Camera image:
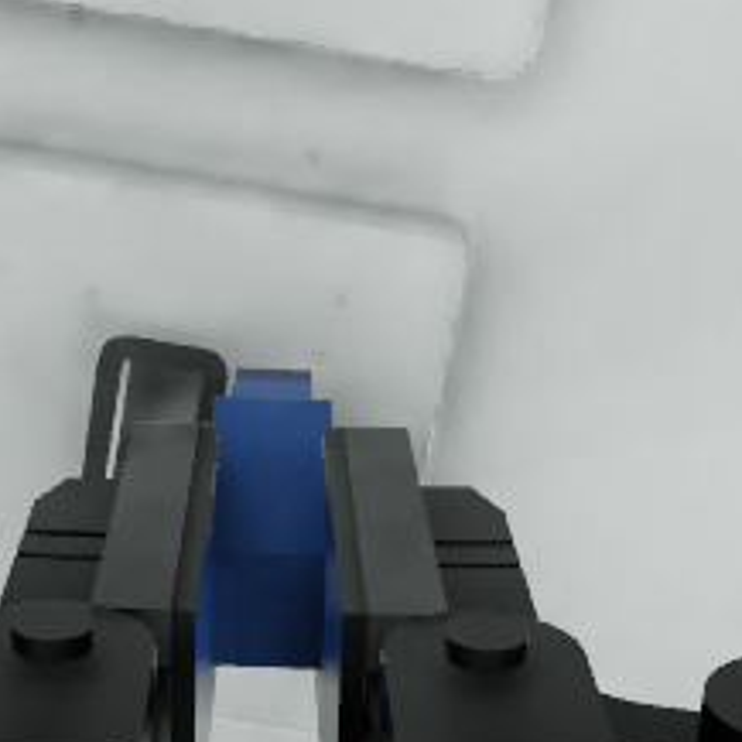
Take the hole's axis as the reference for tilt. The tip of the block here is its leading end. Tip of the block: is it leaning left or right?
Left.
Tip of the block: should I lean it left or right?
Right.
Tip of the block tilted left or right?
Left
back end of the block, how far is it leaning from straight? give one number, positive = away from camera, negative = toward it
+4°
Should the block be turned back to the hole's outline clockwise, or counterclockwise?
clockwise
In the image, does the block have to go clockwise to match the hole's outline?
Yes.
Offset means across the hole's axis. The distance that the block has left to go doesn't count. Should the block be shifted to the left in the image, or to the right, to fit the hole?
It should be shifted to the left.
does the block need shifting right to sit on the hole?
no
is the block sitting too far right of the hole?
yes
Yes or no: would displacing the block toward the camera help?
No
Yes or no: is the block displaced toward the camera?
Yes
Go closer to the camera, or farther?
Farther.
